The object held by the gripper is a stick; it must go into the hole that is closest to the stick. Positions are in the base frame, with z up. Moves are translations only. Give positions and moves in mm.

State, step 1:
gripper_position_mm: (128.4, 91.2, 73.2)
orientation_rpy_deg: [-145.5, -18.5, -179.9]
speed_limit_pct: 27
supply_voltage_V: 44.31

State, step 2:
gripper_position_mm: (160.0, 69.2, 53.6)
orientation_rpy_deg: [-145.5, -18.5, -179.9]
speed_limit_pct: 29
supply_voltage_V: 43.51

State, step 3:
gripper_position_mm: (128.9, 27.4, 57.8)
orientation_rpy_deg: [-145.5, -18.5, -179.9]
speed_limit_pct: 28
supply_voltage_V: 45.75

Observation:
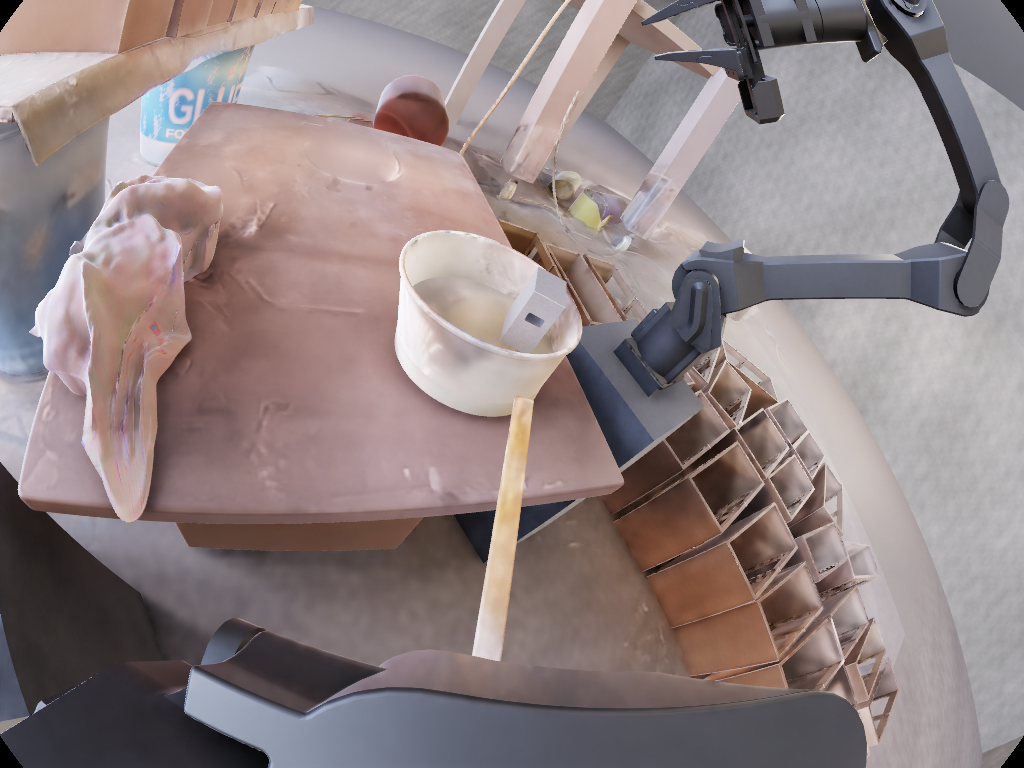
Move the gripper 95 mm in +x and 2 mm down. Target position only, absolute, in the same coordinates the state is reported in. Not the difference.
(223.9, 27.4, 55.8)
